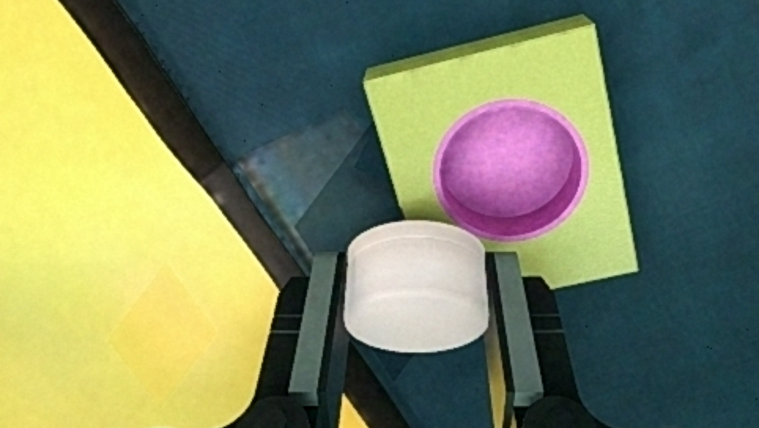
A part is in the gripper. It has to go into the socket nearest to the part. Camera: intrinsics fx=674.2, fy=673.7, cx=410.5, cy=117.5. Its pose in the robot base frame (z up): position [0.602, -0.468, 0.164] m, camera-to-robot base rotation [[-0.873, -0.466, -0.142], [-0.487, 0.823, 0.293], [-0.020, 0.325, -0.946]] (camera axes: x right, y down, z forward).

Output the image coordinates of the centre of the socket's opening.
(510, 173)
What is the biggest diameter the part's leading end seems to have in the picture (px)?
138 px
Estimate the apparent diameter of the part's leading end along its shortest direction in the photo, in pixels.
67 px
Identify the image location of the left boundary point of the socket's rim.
(440, 181)
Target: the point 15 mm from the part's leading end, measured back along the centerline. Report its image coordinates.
(416, 318)
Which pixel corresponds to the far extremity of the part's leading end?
(425, 287)
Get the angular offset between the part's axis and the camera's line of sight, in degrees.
62°
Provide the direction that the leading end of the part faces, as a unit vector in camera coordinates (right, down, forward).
[0.00, -0.77, 0.64]
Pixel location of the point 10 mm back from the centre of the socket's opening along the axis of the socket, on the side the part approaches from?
(515, 190)
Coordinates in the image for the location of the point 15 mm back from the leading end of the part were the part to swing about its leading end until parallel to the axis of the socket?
(415, 293)
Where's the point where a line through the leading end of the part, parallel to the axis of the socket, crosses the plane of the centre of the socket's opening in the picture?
(417, 227)
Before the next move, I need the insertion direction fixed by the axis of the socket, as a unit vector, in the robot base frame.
[0.00, 0.00, -1.00]
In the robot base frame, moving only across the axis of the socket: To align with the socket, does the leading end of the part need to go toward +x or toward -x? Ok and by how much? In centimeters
-x, 1.3 cm
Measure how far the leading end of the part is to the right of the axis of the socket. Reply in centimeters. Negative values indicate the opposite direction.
-2.5
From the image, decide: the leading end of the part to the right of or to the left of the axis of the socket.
Left
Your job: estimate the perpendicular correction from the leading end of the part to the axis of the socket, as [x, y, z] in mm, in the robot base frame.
[-12.5, -24.2, 0.0]
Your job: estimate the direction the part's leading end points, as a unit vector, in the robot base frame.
[0.26, -0.44, -0.86]
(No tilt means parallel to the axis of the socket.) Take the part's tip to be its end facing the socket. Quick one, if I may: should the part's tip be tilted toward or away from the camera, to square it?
Away
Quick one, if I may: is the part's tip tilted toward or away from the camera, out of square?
Toward
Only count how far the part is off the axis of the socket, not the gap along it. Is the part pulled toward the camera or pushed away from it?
pushed
